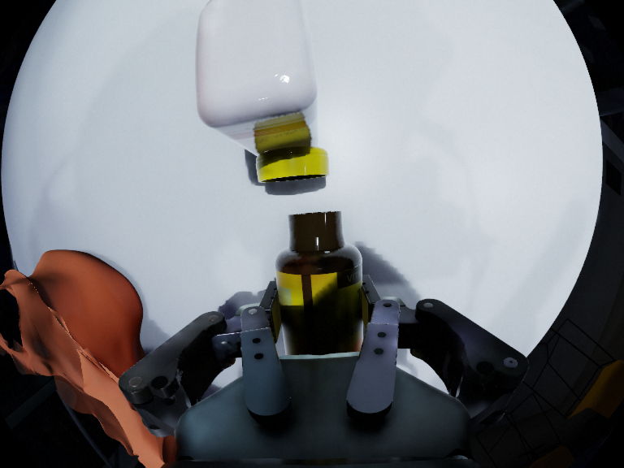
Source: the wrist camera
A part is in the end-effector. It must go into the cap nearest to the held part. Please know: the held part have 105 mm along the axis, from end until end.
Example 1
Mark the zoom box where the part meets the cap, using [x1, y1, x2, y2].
[160, 120, 440, 400]
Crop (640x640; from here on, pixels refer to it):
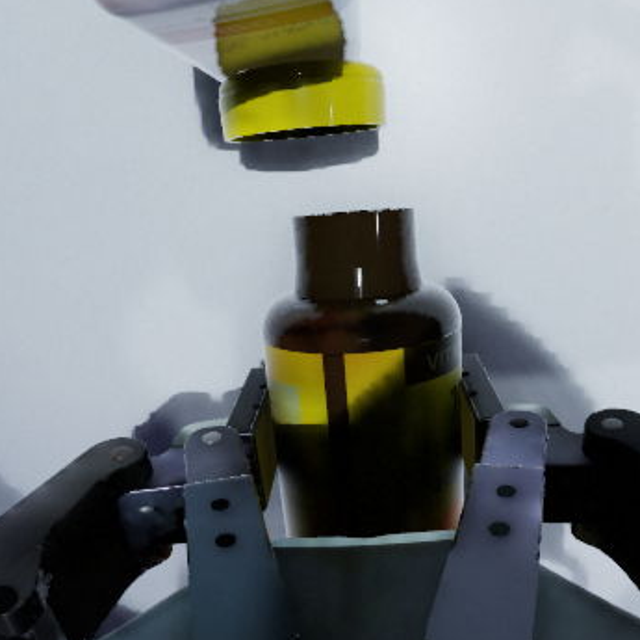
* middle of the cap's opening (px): (305, 133)
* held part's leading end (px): (352, 211)
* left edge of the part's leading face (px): (290, 216)
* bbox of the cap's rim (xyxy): [231, 124, 381, 141]
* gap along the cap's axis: 20.2 mm
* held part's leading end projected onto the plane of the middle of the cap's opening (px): (345, 129)

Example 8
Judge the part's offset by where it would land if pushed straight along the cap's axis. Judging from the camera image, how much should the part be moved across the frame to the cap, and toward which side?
9.7 mm toward the left

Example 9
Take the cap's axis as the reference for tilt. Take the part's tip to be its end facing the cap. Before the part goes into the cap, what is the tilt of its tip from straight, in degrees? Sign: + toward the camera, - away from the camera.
-4°

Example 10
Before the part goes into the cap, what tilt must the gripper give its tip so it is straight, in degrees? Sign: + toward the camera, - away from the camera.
+4°

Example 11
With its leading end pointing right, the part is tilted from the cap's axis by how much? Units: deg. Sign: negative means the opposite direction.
1

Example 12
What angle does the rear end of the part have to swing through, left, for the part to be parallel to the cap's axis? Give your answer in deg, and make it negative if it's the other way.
-1

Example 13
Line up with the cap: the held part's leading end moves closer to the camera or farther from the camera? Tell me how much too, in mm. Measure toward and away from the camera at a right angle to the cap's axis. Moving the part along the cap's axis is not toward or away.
Unclear from this view: probably between 6.0 mm closer and 22.0 mm farther. A closer look or another angle would help.
